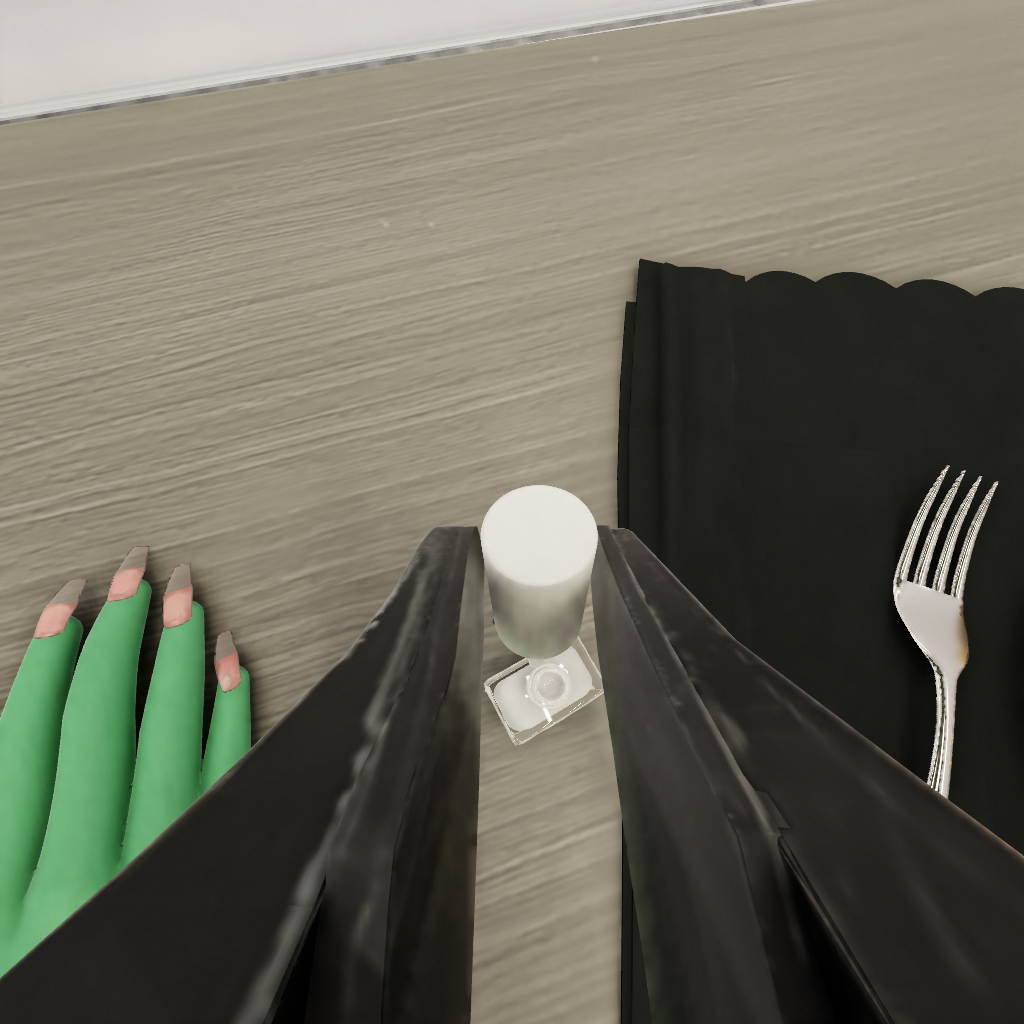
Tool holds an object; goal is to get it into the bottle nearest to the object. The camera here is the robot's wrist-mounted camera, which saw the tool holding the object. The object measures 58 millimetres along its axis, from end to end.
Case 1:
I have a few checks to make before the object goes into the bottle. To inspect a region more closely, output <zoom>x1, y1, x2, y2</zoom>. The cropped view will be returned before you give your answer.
<zoom>450, 600, 570, 720</zoom>
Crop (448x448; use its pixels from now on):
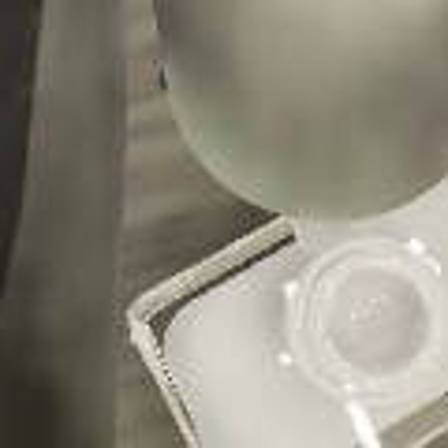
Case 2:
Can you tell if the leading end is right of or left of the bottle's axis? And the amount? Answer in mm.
6 mm left
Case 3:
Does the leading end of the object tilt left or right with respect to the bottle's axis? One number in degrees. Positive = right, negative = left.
4
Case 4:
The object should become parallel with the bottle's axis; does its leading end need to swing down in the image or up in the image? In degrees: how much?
14° up
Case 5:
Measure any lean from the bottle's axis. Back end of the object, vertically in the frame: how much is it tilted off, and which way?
14°, up
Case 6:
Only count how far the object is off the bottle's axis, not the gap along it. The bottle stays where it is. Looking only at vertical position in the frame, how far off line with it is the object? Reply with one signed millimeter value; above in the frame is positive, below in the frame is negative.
+4 mm
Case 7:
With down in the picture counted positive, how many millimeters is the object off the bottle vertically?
-4 mm
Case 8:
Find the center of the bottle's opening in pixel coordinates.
(377, 320)
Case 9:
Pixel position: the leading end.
(326, 235)
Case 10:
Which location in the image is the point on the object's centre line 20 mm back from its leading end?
(327, 115)
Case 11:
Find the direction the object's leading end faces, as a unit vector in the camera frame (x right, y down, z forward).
[0.04, 0.55, 0.84]
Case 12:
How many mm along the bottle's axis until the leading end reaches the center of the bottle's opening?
Can't tell exactly when looking along the axis: about 13 to 29 mm. A look from the side would settle it.
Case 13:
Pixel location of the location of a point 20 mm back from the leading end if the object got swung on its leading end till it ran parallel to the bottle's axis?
(359, 212)
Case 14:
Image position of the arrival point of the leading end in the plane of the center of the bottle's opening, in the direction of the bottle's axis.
(295, 257)
